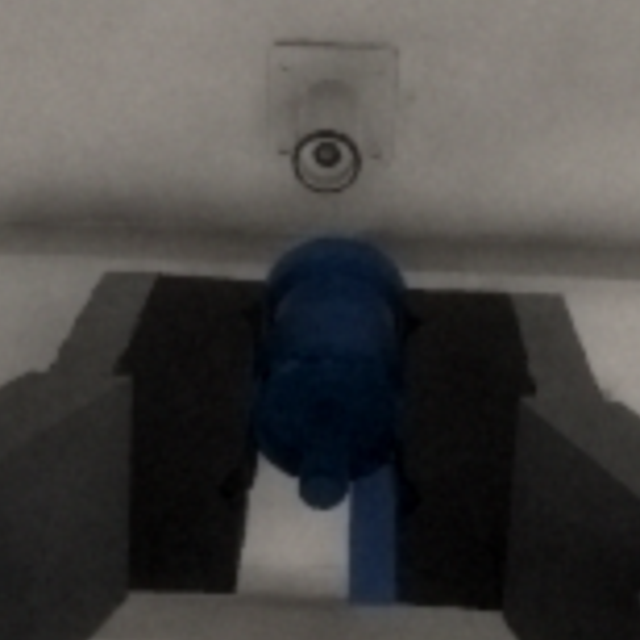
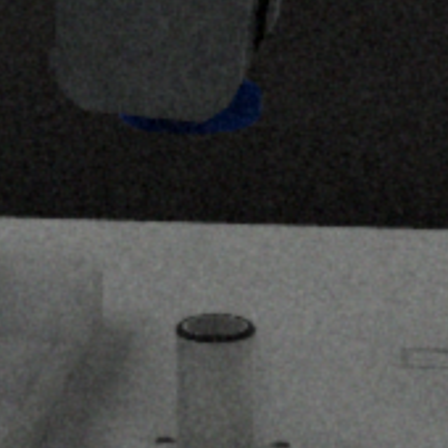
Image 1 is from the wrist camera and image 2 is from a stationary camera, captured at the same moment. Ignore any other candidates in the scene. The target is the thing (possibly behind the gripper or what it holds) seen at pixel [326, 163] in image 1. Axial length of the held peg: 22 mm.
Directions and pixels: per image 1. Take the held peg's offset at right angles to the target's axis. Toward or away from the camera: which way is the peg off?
Away from the camera
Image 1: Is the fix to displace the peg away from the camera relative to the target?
No
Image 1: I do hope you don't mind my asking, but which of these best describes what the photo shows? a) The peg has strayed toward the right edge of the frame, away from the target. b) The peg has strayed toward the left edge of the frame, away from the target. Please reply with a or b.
a
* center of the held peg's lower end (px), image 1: [335, 300]
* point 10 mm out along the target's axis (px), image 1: [321, 208]
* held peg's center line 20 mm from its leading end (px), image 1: [323, 467]
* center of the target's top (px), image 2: [215, 325]
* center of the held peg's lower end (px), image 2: [190, 119]
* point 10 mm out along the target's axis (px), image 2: [215, 233]
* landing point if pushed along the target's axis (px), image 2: [191, 330]
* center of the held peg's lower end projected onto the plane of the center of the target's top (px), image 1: [342, 181]
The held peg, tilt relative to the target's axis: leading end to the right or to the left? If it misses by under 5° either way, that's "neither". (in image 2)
neither
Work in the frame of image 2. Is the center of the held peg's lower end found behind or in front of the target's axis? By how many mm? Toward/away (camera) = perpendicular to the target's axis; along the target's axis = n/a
in front, 2 mm
